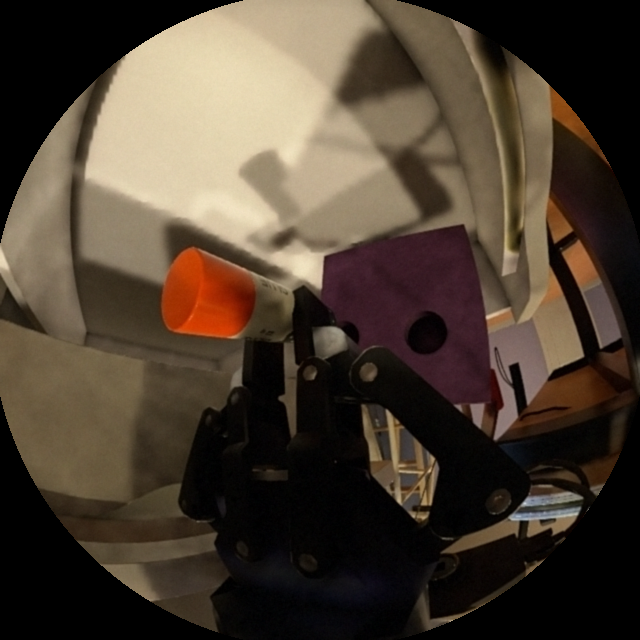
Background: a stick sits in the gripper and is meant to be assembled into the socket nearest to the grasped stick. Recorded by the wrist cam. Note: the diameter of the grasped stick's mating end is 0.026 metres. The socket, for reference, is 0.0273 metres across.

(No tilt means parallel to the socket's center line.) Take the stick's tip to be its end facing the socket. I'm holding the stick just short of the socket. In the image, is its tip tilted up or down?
Up
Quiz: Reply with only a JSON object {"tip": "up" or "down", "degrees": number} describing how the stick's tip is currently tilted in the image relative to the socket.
{"tip": "up", "degrees": 5}
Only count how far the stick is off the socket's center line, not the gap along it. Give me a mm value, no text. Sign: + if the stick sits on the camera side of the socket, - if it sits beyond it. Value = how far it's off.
-5
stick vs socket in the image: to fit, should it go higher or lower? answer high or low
low
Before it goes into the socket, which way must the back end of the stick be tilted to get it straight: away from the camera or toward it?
The back end must be tilted 10° away from the camera.
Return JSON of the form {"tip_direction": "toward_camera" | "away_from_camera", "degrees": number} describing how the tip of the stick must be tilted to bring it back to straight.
{"tip_direction": "toward_camera", "degrees": 10}
